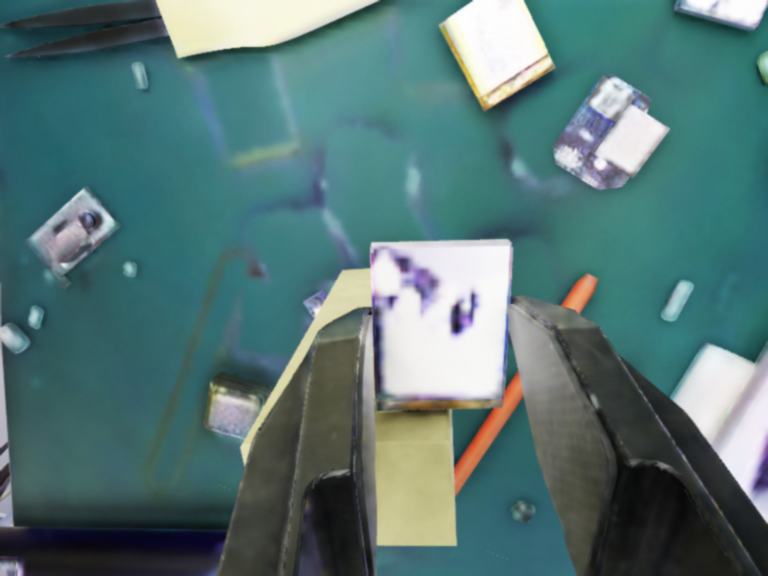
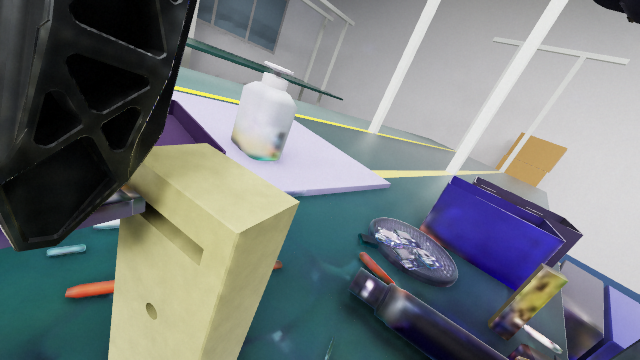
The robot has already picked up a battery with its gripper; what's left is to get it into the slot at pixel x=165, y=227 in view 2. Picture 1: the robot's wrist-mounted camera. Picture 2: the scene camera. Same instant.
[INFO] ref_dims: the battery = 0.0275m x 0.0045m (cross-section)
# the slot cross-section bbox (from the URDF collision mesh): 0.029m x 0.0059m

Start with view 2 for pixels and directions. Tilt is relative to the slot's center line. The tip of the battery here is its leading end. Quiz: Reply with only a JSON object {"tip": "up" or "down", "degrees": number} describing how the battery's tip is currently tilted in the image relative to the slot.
{"tip": "down", "degrees": 2}

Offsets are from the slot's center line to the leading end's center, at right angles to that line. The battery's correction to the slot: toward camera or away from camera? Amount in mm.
Toward camera, 12.4 mm.

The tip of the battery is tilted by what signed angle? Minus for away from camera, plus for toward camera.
+4°

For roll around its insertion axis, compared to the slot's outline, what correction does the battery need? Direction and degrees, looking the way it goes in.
Clockwise 7°

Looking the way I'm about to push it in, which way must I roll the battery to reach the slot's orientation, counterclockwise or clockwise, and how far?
Clockwise, 7°.

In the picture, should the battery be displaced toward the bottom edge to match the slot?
Yes
